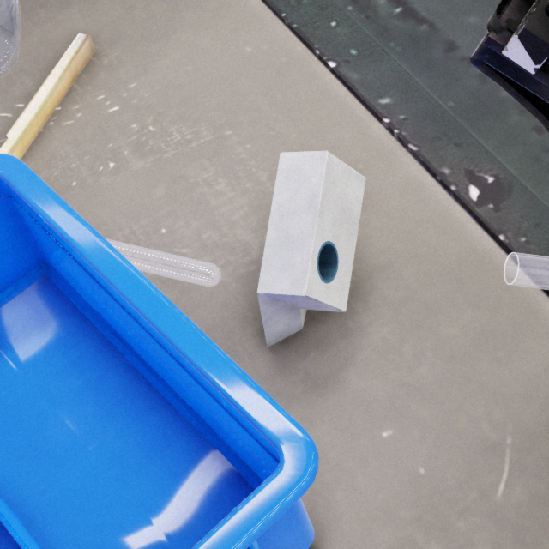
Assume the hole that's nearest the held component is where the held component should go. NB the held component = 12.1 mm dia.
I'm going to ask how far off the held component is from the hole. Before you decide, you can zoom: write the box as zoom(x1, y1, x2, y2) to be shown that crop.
zoom(209, 50, 549, 390)
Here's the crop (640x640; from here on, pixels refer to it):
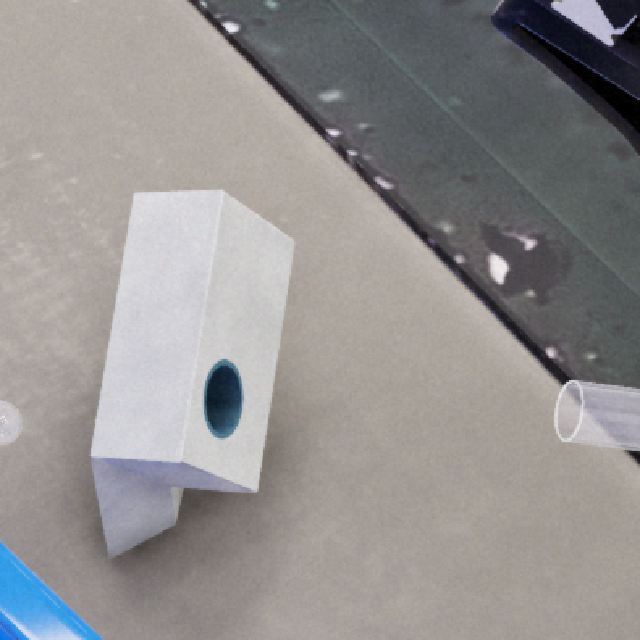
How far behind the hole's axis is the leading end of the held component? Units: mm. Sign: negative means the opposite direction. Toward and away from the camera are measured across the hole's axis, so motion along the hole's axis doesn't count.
-0.4
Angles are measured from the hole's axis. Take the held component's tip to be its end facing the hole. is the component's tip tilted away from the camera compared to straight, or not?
yes
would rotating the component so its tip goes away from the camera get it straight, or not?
no
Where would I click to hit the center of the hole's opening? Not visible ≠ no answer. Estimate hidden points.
x=223, y=399
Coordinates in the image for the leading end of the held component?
x=568, y=410
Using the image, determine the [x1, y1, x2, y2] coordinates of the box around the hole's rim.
[205, 365, 240, 433]
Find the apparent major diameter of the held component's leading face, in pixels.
62 px
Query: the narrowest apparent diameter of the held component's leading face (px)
26 px
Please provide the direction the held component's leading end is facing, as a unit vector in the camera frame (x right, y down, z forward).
[-0.76, -0.13, 0.63]
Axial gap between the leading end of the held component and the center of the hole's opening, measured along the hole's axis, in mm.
78.2 mm
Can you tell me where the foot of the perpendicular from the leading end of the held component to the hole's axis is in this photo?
x=569, y=413
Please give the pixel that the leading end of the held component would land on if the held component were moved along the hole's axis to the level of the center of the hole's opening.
x=222, y=396
